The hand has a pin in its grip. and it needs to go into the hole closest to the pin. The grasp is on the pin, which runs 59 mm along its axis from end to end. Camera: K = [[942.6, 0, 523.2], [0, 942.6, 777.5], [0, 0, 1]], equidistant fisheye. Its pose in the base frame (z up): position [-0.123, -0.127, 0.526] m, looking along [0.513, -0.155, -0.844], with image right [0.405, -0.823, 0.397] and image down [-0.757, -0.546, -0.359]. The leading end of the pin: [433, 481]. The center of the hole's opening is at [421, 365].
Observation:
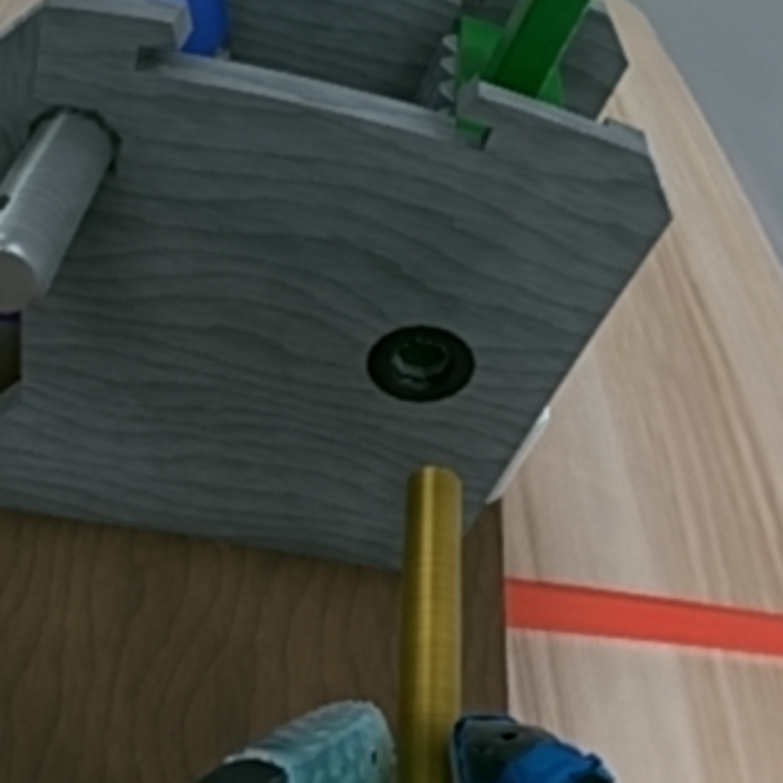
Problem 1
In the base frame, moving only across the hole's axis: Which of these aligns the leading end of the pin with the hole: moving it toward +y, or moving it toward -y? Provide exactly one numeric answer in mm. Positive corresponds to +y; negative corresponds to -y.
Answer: 3

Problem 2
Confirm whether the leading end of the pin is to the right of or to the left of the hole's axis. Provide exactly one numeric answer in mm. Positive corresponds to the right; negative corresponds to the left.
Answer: 3

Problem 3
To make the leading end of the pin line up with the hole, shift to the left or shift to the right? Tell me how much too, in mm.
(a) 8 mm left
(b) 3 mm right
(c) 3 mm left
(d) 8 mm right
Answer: c

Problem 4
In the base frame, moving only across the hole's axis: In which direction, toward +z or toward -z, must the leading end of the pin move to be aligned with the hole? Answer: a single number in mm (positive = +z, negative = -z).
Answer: -1

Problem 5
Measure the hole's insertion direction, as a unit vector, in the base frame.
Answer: [0.89, 0.46, 0.01]

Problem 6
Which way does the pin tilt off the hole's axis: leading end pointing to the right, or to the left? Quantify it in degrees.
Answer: 1° left
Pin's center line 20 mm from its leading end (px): [430, 592]
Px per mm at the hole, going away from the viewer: 4.3
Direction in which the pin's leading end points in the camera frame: [-0.03, -0.93, 0.38]
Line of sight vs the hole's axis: 43°
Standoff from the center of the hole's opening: 26 mm
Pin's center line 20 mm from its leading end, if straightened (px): [428, 592]
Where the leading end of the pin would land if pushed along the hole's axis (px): [439, 364]
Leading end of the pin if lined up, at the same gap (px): [412, 481]
